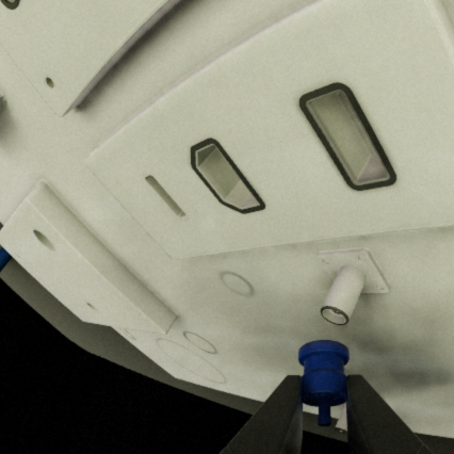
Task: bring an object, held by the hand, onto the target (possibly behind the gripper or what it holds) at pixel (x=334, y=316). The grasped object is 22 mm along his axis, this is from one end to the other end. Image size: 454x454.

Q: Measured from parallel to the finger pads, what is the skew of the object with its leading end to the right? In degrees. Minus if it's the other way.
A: 0
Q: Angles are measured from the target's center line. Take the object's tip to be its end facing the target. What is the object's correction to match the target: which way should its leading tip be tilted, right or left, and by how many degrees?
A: Right, 22 degrees
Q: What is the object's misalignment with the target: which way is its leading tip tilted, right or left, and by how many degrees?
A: Left, 22 degrees
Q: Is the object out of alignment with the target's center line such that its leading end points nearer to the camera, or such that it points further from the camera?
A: Further
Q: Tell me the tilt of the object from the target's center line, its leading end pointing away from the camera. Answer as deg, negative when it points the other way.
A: 5
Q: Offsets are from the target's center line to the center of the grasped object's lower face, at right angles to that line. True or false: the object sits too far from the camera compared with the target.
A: True
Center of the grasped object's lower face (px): (323, 350)
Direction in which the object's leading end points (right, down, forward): [0.00, -0.81, 0.59]
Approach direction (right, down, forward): [0.39, -0.76, 0.52]
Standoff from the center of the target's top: 6.8 mm
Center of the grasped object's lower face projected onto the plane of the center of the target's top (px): (332, 331)
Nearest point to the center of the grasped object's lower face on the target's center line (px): (324, 337)
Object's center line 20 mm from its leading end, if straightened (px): (295, 413)
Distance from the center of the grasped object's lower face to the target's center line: 8.6 mm
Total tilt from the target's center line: 23 degrees
